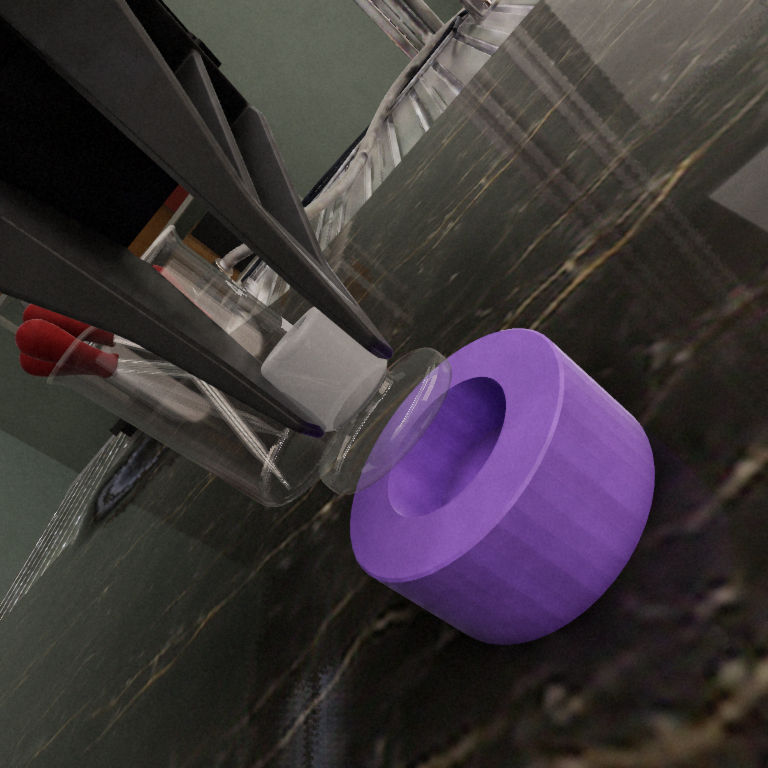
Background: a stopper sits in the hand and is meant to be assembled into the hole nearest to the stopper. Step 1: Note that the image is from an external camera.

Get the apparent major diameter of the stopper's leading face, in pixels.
172 px
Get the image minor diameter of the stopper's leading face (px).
53 px
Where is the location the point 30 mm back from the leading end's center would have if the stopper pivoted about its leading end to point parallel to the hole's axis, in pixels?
[285, 348]
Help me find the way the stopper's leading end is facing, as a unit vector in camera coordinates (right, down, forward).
[0.73, 0.63, 0.25]
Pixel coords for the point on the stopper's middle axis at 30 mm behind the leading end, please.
[289, 339]
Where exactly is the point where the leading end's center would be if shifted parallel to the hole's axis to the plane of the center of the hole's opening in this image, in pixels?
[440, 462]
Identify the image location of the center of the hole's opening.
[443, 444]
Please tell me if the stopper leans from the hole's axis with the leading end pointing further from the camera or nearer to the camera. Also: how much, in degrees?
nearer, 7 degrees
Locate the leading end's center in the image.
[393, 427]
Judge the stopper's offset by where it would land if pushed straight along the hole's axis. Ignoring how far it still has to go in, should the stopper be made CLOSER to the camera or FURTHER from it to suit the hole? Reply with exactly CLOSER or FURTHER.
FURTHER
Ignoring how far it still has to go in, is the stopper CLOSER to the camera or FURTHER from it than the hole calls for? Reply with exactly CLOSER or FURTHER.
CLOSER
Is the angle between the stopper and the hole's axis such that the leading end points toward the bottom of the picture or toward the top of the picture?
down
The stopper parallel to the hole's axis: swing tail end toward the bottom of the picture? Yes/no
yes
